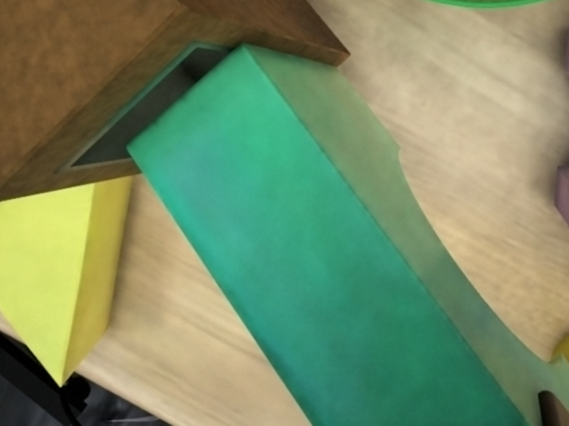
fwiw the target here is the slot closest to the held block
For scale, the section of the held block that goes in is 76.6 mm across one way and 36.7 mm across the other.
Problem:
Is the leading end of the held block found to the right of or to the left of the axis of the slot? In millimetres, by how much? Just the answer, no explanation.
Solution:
8 mm right

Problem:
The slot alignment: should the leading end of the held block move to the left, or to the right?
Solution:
left

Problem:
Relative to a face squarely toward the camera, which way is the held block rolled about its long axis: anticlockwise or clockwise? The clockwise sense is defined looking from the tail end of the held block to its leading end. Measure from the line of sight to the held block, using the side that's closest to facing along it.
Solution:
anticlockwise

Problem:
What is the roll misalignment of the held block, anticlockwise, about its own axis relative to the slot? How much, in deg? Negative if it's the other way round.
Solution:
-1.3

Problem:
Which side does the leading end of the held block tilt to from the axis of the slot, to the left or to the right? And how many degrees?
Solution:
0.9° right

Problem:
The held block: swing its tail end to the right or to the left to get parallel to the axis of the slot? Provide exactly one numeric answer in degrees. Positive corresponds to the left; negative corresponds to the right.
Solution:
-0.9

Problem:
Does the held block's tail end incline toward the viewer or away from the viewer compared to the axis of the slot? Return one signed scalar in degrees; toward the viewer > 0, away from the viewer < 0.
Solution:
-0.4

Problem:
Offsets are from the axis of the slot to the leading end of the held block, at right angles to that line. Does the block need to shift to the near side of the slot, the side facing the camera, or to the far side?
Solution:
near

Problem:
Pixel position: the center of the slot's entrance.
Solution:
x=223, y=106

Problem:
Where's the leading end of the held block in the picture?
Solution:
x=252, y=97

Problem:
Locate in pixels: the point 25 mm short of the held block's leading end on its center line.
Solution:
x=304, y=166

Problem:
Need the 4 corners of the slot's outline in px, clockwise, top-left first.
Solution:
x=69, y=167, x=196, y=46, x=321, y=67, x=239, y=141

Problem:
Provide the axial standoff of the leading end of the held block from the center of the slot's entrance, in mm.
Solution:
1

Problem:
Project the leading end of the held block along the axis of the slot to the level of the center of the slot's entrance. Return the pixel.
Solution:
x=251, y=95
